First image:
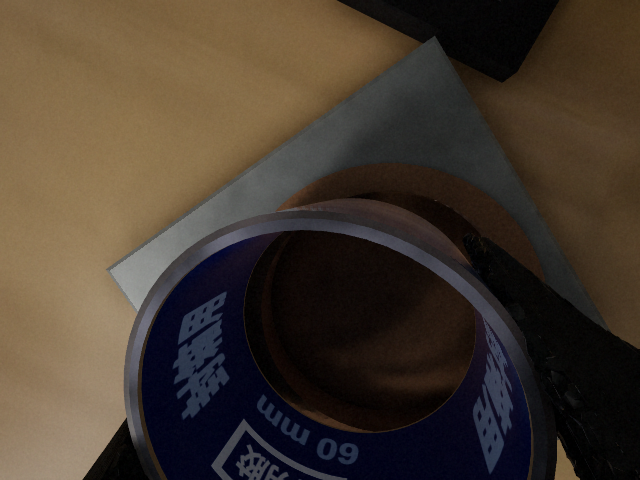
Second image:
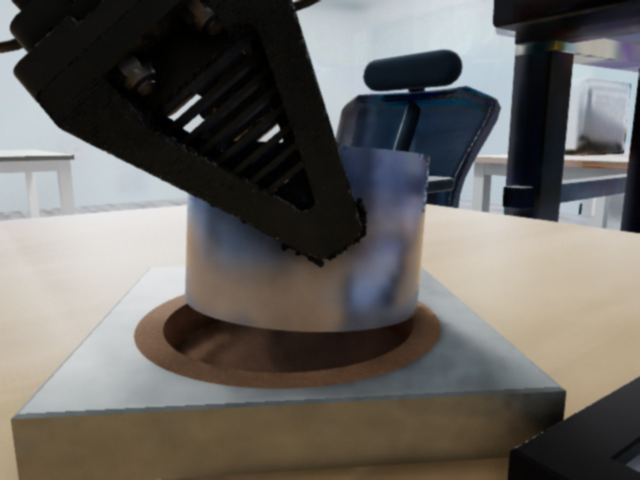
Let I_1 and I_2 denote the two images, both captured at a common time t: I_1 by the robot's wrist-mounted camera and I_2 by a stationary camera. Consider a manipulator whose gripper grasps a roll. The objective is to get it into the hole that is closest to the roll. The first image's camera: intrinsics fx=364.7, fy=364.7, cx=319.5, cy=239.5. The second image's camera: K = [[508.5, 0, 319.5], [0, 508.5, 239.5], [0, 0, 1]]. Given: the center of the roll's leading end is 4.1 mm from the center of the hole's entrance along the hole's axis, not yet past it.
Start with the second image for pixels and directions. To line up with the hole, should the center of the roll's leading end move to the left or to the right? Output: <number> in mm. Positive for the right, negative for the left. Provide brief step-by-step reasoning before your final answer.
Leading end at (302, 297), hole at (290, 317)
Gap along the axis ≈ 4.1 mm
Pushed straight in, it lands at (302, 307)
Its miss has a component of 12.4 px to the right
Scale that way ≈ 2.79 px/mm
Offset = 12.4 / 2.79 = 4.4 mm
Final answer: -4.4
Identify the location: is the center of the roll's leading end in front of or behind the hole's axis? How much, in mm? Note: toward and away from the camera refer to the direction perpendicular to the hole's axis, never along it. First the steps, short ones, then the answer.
The second image: leading end at (302, 297), hole at (290, 317)
The first image: leading end at (351, 325), hole at (384, 319)
Let g be the gap along the axis, d the offset away from the second image's camera, and s the offset to the right in the second image
s ≈ 4.5 mm
In the second image it looks 7.2 mm out along the axis: 0.94 g + 0.34 d = 7.2
In the first image it looks -10.7 mm across the axis (right is positive): -0.91 d - 0.41 s = -10.7
Solving: g = 4.1 mm, d = 9.7 mm
Final answer: behind, 9.7 mm
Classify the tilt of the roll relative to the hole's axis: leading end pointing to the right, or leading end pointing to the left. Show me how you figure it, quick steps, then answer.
Leading end at (302, 297)
10 mm back along its center line: (303, 270)
If it were straight, that would be at (302, 270)
The difference has a component of 1.7 px to the right
At about 2.75 px/mm, that's 1.7 / 2.75 = 0.6 mm
Its tail end leans asin(0.6 / 10) = 3° that way, so its leading end points to the left
Final answer: left
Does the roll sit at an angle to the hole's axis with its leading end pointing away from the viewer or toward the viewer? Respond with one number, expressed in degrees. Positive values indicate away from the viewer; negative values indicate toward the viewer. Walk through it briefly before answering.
Leading end at (302, 297)
10 mm back along its center line: (303, 270)
If it were straight, that would be at (302, 270)
The difference has a component of 0.5 px away from the viewer
At about 0.71 px/mm, that's 0.5 / 0.71 = 0.7 mm
Its tail end leans asin(0.7 / 10) = 4° that way, so its leading end points toward the viewer
Final answer: -4
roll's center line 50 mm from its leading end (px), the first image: (314, 419)
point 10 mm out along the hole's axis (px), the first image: (385, 331)
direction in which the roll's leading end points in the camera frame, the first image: [0.23, -0.15, 0.96]
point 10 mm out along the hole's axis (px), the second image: (289, 289)
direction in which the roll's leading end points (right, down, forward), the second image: [-0.06, 0.99, 0.12]
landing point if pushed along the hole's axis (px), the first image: (352, 320)
